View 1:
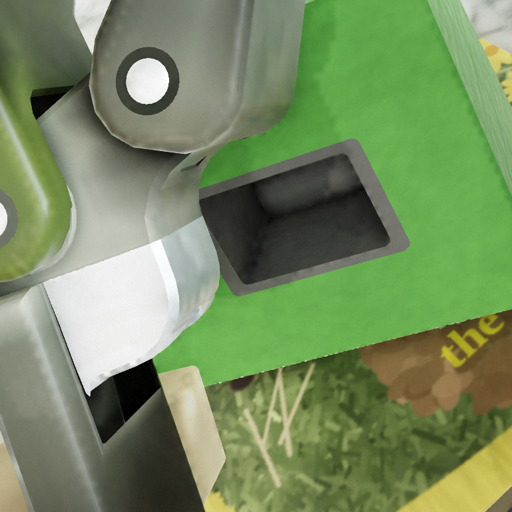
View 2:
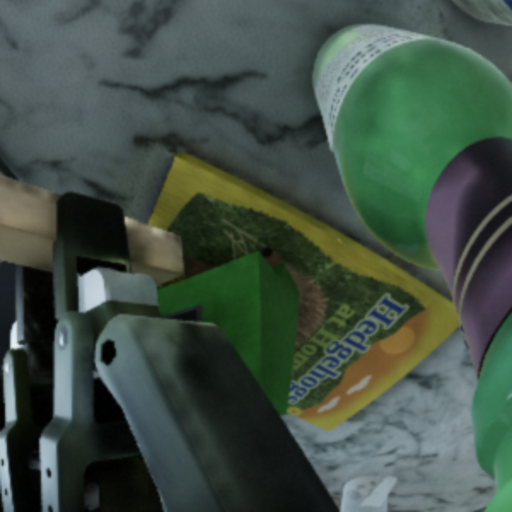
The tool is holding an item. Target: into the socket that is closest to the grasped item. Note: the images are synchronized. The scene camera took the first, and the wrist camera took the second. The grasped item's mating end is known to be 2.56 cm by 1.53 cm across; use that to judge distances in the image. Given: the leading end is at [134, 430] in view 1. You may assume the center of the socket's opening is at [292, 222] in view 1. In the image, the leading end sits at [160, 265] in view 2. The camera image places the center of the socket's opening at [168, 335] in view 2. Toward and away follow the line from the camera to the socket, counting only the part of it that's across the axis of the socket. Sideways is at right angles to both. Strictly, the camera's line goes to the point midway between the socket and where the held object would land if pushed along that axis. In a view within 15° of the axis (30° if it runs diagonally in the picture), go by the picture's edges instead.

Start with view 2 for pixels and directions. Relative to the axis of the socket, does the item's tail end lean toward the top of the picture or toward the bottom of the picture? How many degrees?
Down, 21.3°
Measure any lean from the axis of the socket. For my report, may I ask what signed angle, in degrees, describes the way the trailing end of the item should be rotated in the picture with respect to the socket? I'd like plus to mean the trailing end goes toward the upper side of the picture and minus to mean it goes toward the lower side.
+21.3°
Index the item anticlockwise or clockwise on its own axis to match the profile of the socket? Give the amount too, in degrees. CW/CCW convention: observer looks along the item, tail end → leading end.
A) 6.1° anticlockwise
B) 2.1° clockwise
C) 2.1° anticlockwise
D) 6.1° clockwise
A
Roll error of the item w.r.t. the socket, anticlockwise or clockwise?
Clockwise
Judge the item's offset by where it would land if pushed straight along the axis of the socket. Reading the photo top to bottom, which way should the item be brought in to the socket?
Toward the bottom
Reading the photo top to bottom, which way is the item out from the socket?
Toward the top
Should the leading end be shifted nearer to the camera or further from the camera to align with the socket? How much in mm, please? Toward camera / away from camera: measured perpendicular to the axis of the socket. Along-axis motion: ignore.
Further, 11.4 mm
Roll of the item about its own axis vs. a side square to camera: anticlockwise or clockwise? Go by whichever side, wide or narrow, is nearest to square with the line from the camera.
Anticlockwise
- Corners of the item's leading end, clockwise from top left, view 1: [42, 400], [199, 362], [228, 459], [70, 496]
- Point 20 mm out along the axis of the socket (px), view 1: [267, 296]
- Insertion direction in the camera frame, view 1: [0.15, -0.43, 0.89]
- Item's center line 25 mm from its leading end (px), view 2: [103, 250]
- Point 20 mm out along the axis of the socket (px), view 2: [139, 313]
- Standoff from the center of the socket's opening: 34.6 mm
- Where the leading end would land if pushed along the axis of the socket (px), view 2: [211, 310]
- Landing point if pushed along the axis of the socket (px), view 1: [201, 283]
